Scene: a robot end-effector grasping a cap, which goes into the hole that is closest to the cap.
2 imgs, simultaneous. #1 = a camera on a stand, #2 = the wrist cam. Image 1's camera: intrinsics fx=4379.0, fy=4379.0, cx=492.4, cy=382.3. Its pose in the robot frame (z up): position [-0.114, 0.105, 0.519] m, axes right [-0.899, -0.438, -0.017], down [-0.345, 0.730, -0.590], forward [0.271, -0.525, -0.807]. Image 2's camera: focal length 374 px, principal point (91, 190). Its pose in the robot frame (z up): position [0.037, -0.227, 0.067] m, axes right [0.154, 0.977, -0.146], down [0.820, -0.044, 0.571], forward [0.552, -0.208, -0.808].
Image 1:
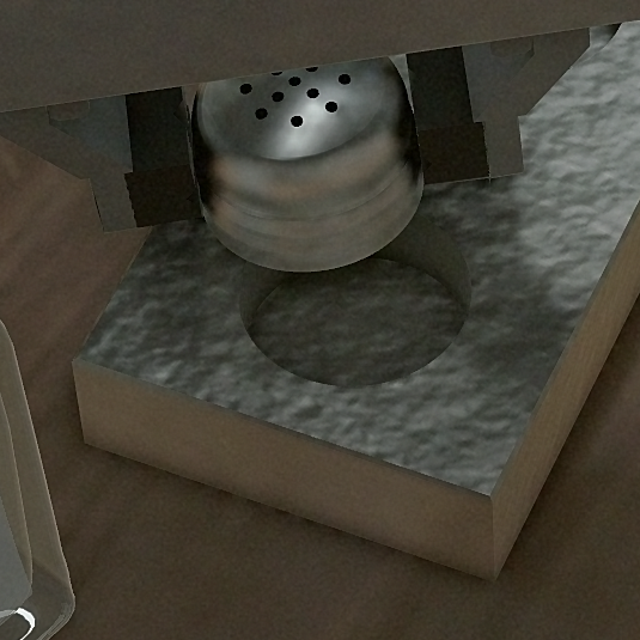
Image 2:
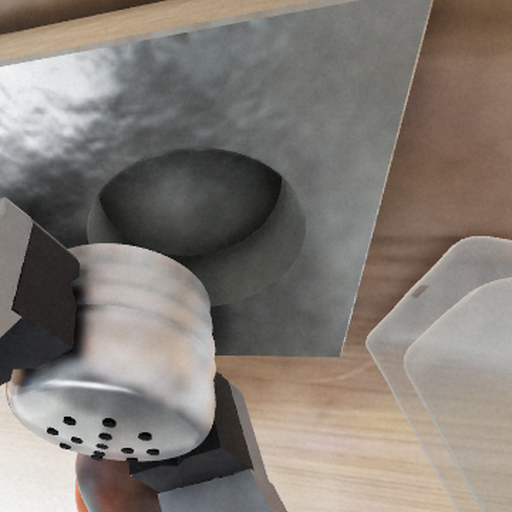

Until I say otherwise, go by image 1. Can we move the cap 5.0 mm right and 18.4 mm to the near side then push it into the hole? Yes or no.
No. Swing the cap's tail end 3° right and 2° to the near side, pivoting on its leading end. Then make that move, and guide it straight in.
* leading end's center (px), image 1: (311, 185)
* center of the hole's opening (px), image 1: (354, 292)
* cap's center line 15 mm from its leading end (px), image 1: (300, 116)
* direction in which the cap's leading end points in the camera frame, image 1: [0.08, 0.62, 0.78]
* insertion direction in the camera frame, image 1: [0.02, 0.59, 0.81]
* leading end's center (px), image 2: (116, 305)
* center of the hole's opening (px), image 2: (190, 240)
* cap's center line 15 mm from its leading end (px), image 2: (107, 390)
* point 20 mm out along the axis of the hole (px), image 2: (201, 355)
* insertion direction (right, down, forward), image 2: [0.15, -0.57, 0.81]
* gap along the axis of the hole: 2.2 mm
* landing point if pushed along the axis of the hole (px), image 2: (117, 295)
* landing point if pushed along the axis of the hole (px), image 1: (312, 195)
